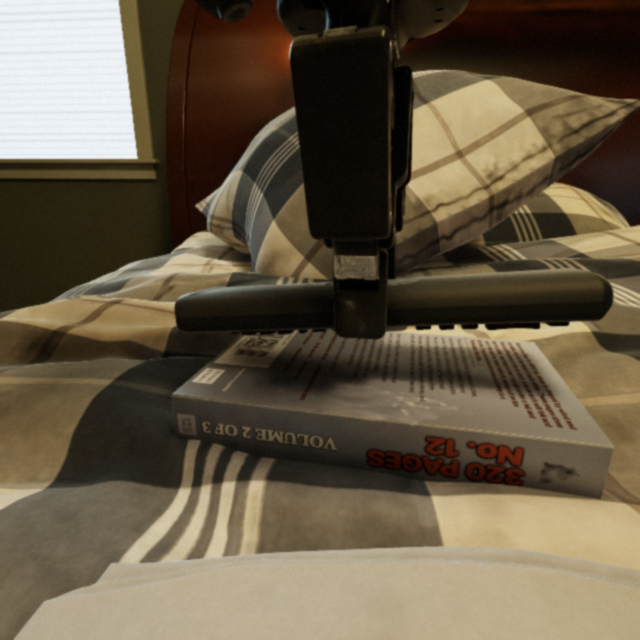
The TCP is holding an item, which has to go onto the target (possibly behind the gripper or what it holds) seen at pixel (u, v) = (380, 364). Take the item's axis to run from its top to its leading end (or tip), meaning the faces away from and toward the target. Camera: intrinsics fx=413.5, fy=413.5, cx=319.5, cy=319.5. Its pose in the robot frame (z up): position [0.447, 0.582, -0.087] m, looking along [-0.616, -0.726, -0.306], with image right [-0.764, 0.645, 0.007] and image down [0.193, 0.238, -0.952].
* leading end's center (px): (384, 326)
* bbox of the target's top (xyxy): [170, 321, 617, 447]
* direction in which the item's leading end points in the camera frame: [0.07, 0.98, 0.17]
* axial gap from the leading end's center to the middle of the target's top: 21 mm
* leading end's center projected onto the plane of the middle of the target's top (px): (382, 366)
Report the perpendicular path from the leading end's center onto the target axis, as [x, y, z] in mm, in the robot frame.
[-0.9, -2.4, 0.0]
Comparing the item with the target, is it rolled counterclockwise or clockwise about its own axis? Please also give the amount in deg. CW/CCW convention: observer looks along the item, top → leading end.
0°
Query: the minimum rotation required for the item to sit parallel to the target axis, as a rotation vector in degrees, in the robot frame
[-9, 2, 0]
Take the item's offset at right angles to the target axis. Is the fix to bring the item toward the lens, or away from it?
Away from the lens, 2 mm.
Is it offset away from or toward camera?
Toward
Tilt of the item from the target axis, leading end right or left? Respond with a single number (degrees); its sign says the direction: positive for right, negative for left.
6
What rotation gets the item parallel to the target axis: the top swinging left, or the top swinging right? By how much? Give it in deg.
right, 6°
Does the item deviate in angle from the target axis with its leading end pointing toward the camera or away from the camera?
toward
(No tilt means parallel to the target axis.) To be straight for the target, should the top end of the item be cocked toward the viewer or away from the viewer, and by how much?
Toward the viewer, 7°
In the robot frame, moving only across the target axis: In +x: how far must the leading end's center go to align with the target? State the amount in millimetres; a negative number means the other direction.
-1
